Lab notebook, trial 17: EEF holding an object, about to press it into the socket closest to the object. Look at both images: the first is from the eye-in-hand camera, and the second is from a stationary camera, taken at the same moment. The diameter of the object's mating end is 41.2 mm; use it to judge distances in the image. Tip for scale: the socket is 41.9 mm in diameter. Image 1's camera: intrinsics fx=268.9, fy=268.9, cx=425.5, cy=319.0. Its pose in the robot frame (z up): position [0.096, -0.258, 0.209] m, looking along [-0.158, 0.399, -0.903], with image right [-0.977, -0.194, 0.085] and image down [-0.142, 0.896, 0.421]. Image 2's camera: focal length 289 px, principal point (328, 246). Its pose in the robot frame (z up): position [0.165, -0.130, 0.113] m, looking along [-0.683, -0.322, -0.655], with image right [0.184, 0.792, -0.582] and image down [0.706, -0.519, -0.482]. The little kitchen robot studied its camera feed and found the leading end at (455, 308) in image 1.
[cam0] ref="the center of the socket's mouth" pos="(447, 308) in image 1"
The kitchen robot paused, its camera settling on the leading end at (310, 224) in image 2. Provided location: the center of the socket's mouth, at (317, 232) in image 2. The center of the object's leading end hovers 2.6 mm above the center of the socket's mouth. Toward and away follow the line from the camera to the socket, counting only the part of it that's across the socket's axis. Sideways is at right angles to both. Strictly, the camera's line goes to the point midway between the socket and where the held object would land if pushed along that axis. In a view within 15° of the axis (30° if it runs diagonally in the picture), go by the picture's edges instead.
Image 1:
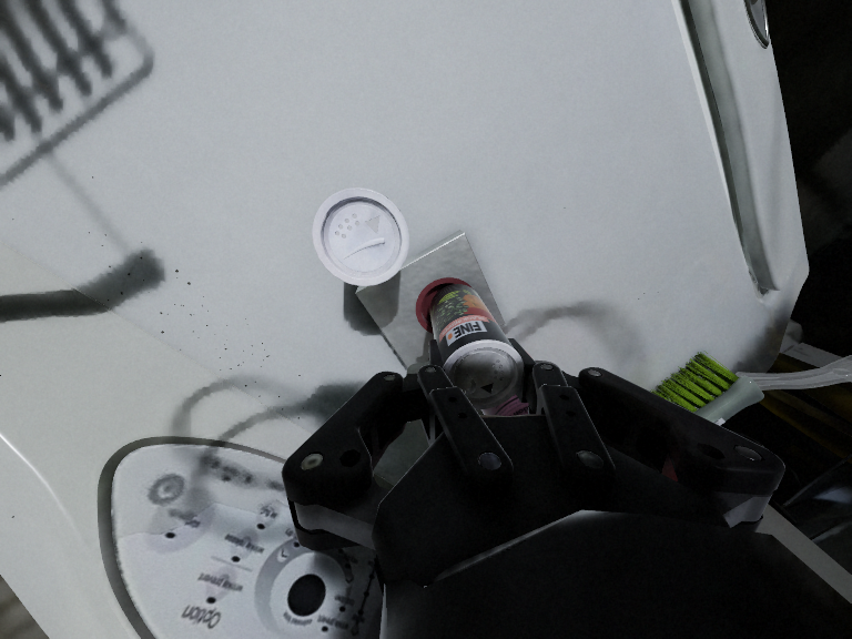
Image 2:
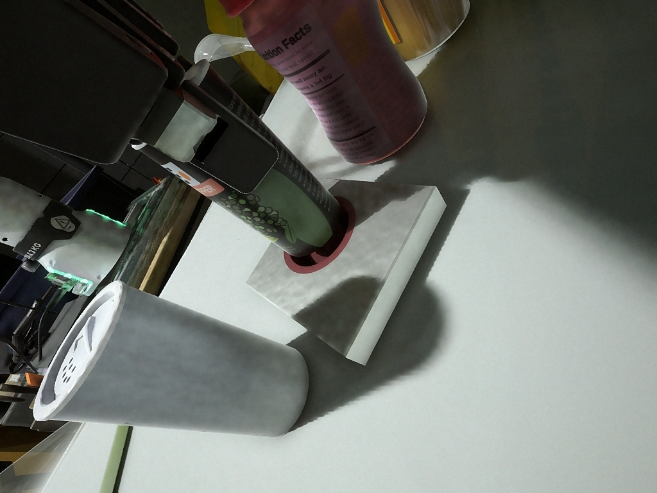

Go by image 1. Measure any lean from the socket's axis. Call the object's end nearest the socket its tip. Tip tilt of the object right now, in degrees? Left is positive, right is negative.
-2°
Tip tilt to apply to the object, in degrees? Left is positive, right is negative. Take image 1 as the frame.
+2°
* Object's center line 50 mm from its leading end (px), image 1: (468, 340)
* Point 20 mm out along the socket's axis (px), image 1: (451, 318)
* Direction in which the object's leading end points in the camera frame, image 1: [-0.06, -0.43, 0.90]
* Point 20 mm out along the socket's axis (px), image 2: (293, 213)
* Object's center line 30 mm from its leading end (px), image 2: (274, 193)
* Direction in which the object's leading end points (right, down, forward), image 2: [0.56, 0.47, 0.68]
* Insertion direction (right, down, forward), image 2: [0.58, 0.48, 0.65]
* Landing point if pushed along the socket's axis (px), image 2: (313, 227)
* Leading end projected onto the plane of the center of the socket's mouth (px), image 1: (455, 307)
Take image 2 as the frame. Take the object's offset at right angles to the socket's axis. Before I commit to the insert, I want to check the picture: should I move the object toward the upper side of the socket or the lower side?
Move it toward the lower side in the picture.
